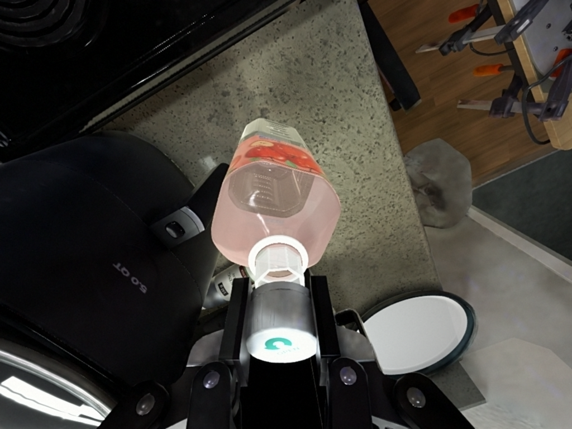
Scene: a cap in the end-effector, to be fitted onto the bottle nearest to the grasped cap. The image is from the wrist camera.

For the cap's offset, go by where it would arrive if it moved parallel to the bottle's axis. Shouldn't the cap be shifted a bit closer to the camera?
Yes
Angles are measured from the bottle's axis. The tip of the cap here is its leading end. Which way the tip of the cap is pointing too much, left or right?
It points too much to the right.
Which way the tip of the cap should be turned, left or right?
It should be turned to the left.
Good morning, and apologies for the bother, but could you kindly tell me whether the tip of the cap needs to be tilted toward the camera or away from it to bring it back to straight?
Away
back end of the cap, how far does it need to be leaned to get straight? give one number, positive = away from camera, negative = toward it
-11°
